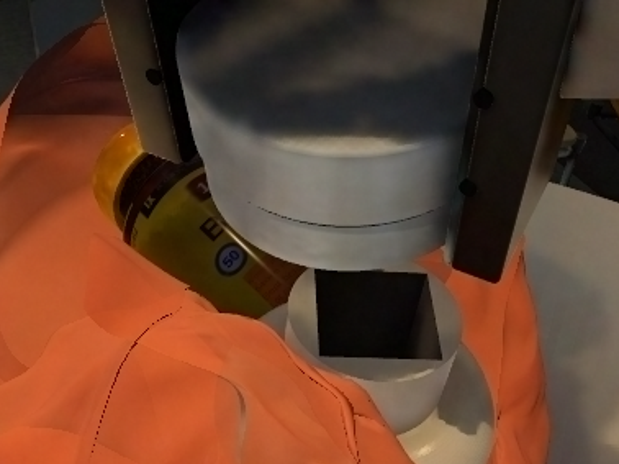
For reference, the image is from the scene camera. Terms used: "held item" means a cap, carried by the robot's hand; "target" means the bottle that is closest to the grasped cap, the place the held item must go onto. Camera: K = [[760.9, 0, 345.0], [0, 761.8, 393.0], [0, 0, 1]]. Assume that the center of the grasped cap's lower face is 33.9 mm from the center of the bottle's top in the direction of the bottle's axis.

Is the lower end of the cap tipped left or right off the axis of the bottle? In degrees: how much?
Right, 6°
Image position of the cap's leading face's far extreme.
x=367, y=71
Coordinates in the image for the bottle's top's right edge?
x=464, y=329
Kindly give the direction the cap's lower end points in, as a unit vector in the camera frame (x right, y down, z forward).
[0.01, 0.52, 0.86]
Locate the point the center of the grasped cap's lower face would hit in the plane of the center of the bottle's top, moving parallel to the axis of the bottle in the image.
x=323, y=329
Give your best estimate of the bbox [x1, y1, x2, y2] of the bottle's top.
[287, 251, 462, 381]
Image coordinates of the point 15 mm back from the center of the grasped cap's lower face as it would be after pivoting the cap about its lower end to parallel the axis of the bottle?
x=365, y=54
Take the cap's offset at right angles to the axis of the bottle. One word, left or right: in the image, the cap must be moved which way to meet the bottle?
right
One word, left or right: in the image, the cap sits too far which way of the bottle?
left
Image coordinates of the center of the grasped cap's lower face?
x=349, y=161
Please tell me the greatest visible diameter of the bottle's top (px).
177 px
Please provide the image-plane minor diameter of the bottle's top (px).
127 px
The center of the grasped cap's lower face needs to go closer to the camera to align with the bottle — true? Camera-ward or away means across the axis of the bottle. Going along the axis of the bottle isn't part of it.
No
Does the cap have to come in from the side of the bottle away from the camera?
No
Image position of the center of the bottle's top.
x=376, y=312
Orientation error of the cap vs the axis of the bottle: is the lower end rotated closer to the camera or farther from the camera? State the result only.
Farther
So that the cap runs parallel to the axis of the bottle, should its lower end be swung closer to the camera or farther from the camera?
Closer
